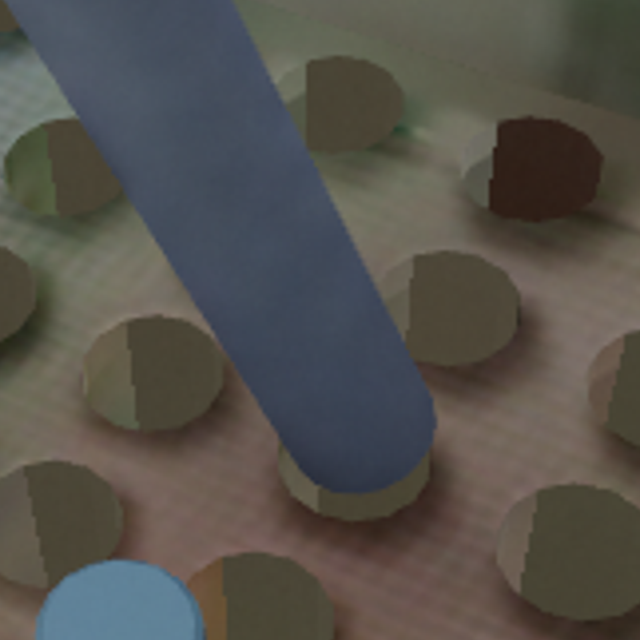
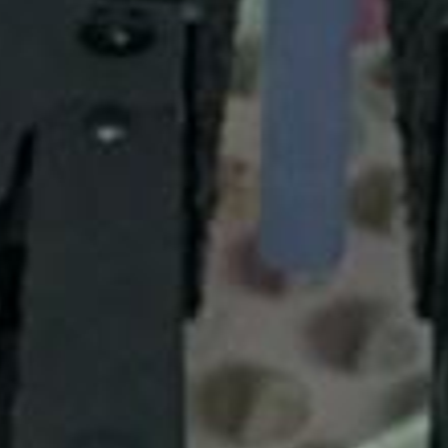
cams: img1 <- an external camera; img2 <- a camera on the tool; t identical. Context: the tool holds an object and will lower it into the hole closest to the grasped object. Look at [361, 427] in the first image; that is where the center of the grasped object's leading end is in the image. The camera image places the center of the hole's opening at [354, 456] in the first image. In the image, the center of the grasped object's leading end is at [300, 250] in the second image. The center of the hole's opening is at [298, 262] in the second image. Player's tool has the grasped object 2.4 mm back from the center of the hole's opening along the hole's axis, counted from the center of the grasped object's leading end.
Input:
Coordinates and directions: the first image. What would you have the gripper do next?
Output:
Tilt the object's top 15 deg to the right and 7 deg further from the camera, pivoting on its bottom. Then slide it straight in.
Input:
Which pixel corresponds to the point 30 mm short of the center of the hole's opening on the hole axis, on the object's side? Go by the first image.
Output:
[370, 103]
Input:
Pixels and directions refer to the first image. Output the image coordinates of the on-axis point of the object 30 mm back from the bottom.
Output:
[197, 137]
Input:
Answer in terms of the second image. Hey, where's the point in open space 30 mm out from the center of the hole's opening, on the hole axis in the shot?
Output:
[302, 53]
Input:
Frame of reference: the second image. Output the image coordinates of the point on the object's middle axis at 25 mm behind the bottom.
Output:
[308, 30]
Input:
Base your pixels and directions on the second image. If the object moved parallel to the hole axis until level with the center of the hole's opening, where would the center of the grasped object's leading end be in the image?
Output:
[300, 266]
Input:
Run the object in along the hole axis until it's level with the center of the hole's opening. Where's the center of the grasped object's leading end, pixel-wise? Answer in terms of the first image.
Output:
[360, 451]
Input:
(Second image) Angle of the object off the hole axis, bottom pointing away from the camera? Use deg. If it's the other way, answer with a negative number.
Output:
-17
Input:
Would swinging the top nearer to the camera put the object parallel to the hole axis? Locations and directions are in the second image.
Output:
Yes
